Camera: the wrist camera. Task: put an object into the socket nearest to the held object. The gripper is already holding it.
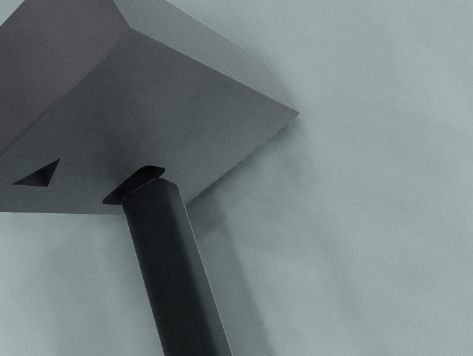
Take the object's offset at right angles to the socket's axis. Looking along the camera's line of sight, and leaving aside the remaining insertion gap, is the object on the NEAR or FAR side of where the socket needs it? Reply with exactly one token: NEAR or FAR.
NEAR

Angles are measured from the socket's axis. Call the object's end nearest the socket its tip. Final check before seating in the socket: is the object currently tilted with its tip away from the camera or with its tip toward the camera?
It is tilted with its tip 6° away from the camera.

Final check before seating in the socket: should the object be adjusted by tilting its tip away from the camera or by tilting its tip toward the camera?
It should be adjusted by tilting its tip 6° toward the camera.

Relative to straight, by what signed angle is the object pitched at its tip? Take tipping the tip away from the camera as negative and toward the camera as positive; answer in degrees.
-6°

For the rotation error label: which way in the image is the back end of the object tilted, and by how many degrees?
Left, 13°

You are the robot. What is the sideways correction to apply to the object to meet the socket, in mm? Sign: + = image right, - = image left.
-2.6 mm

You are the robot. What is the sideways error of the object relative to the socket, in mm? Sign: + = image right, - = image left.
+2.6 mm

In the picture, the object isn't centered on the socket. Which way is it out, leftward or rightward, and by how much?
Rightward, 2.6 mm
